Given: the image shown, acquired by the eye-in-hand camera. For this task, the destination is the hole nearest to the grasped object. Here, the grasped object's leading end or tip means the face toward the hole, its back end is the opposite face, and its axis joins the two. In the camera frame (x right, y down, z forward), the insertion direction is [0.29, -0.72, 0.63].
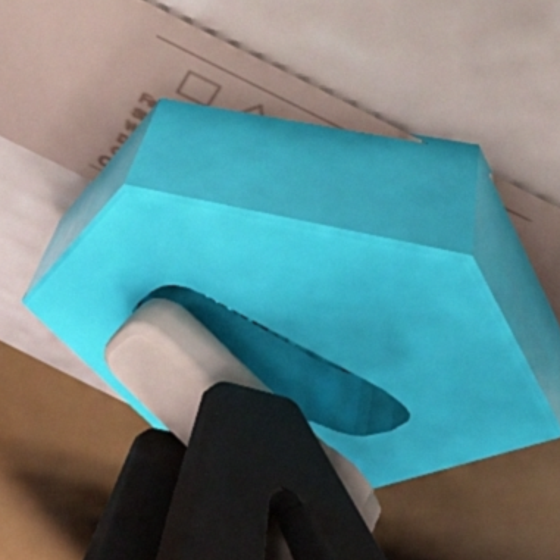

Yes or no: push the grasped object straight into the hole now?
No. Swing the grasped object's back end 16 deg to the right and 11 deg away from the viewer, pivoting on its leading end. Move the grasped object 1.4 mm to the right and 0.9 mm away from the viewer. Then guide it straight in.
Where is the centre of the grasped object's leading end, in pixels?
(251, 411)
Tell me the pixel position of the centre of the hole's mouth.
(271, 366)
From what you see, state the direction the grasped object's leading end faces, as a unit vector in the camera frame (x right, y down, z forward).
[0.53, -0.50, 0.68]
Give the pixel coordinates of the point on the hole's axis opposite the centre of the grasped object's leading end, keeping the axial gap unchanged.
(260, 416)
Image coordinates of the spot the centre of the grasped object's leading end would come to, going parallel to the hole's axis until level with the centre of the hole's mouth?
(263, 361)
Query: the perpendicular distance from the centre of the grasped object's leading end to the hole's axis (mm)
1.7
